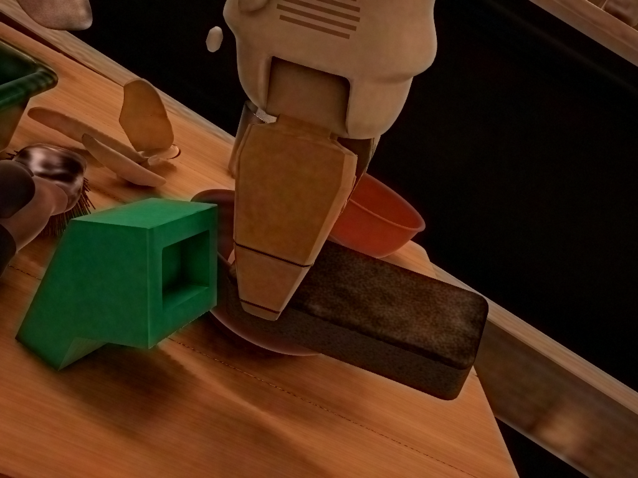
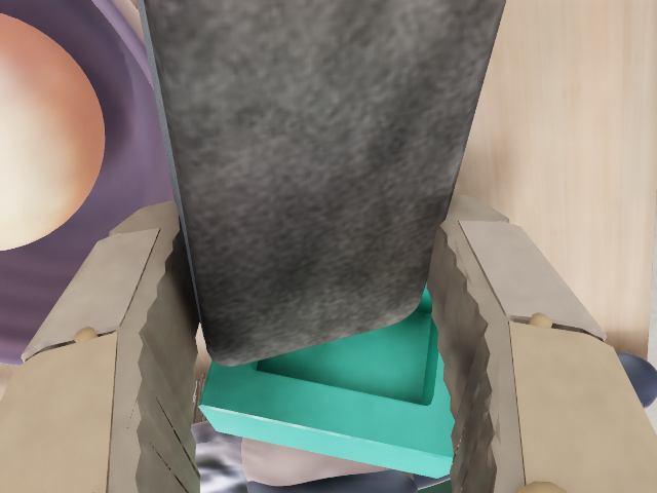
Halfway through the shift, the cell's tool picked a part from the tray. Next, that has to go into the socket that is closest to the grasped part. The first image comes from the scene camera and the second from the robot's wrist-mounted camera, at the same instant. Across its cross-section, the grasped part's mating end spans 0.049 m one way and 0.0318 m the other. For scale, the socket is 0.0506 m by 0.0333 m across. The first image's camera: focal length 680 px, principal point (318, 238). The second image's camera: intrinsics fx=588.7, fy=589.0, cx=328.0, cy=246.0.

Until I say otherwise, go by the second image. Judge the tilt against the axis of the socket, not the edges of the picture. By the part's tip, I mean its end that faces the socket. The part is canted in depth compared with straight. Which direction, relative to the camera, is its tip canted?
Toward the camera

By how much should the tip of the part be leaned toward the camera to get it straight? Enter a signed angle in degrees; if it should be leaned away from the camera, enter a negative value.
-14°

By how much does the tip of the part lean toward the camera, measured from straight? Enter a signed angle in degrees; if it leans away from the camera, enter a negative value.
14°

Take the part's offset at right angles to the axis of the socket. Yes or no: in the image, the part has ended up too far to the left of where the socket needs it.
Yes

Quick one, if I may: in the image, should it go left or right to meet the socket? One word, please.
right

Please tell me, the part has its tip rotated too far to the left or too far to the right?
Too far to the right.

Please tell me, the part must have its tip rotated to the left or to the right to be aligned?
To the left.

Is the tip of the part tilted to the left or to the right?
The tip is tilted to the right.

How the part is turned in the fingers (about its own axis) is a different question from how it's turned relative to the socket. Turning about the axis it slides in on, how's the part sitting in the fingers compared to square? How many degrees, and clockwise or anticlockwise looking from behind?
17 degrees anticlockwise

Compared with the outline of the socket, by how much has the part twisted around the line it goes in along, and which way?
Anticlockwise, 29°.
